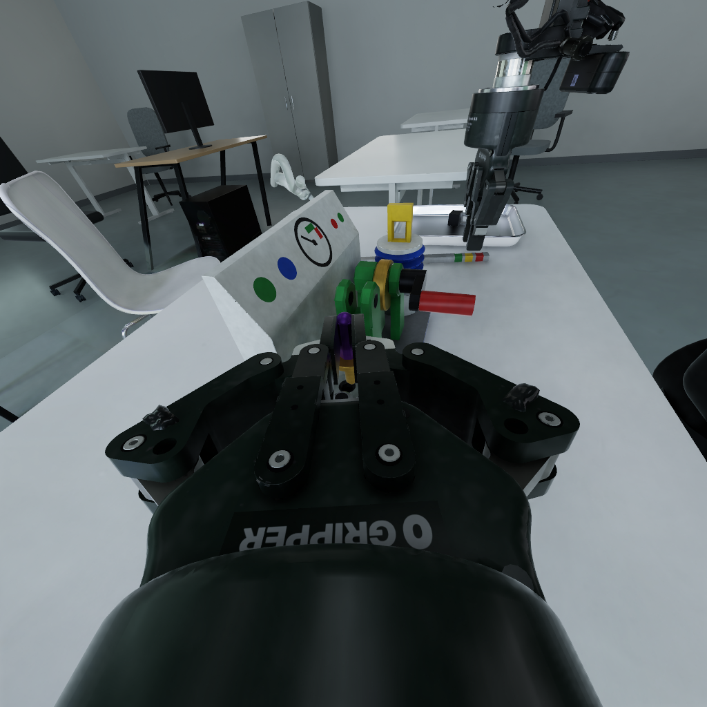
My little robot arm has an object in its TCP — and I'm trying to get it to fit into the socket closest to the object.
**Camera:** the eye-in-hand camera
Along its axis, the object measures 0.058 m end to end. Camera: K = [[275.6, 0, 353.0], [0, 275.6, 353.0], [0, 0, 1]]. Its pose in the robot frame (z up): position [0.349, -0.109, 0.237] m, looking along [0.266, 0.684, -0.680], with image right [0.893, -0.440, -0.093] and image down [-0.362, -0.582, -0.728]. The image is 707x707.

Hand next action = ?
Tilt the object's back end 2° away from the camera, pivoting on its leading end. Move the object 4 mm left and 6 mm away from the camera. Then push it straight in.

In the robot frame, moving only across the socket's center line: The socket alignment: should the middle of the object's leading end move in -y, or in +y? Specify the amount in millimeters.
+y, 7 mm

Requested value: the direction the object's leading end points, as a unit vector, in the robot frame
[0.00, 0.04, -1.00]

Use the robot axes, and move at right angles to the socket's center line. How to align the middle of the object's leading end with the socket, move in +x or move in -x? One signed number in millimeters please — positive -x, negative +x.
2

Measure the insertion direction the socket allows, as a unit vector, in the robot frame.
[0.00, 0.00, -1.00]

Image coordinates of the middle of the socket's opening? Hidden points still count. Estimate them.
[347, 386]

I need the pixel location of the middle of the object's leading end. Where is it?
[351, 381]

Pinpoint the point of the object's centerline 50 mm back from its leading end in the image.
[345, 325]

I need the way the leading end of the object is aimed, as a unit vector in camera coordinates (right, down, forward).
[0.07, 0.71, 0.70]

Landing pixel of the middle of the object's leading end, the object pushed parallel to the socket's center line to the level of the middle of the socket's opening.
[353, 392]

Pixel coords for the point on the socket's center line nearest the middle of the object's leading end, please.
[345, 375]

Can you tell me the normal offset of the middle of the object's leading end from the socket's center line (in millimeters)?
7 mm
